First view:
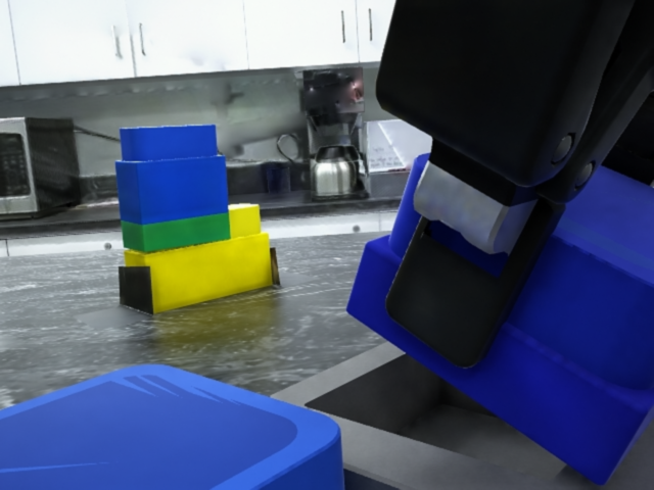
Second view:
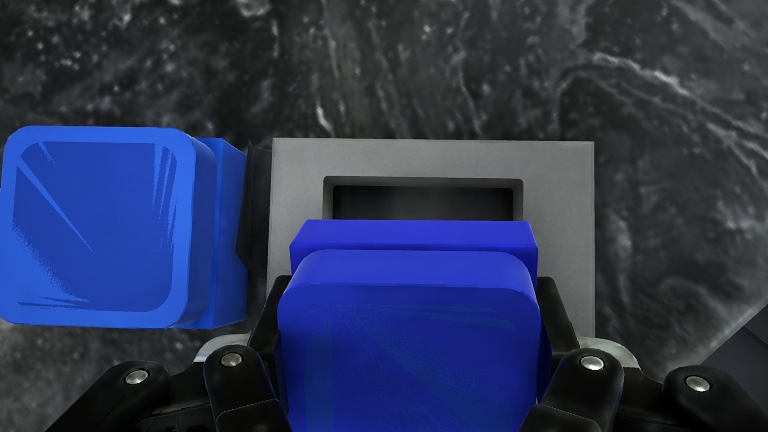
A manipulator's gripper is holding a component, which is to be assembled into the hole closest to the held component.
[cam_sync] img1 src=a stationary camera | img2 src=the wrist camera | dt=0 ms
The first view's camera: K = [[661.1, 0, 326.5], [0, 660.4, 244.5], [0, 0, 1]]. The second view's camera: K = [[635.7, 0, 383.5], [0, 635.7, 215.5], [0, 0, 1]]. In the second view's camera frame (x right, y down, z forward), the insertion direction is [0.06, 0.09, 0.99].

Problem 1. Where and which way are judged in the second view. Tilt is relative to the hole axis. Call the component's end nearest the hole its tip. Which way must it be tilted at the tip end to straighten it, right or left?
left
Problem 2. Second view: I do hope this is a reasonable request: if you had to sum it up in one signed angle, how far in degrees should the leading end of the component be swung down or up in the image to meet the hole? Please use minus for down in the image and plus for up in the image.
-24°
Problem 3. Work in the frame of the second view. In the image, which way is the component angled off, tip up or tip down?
Tip up
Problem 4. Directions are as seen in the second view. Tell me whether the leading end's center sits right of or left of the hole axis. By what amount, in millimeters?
Left, 1 mm
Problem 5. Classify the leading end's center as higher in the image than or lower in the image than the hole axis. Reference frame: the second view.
Lower
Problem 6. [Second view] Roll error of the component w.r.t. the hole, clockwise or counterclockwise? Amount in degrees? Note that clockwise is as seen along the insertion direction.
Counterclockwise, 1 degree
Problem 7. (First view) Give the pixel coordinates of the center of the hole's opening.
[479, 389]
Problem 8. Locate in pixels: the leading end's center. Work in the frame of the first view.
[523, 340]
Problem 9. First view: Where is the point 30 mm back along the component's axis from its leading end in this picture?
[573, 231]
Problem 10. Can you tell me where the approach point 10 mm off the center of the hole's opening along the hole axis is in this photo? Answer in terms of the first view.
[478, 352]
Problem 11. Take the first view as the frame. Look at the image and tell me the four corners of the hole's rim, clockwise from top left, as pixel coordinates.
[301, 405], [438, 336], [653, 374], [550, 481]
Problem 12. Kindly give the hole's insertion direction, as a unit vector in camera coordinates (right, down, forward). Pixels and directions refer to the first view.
[0.06, 0.98, 0.16]
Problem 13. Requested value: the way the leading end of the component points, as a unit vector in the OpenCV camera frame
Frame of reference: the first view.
[-0.23, 0.86, 0.45]
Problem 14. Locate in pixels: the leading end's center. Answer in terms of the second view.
[416, 320]
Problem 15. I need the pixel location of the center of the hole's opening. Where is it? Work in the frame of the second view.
[420, 277]
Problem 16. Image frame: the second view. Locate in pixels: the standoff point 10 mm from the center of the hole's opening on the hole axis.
[420, 277]
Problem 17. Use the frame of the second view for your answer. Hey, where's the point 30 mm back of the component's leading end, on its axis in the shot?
[409, 379]
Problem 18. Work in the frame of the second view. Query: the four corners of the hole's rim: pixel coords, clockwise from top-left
[323, 175], [523, 178], [522, 384], [316, 376]
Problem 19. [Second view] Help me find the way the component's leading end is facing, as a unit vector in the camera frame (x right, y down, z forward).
[0.10, -0.33, 0.94]
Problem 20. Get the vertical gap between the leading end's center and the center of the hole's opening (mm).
16 mm
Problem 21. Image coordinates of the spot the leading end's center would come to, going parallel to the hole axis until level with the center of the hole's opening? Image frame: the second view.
[416, 317]
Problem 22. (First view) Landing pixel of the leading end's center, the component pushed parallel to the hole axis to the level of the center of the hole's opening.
[524, 401]
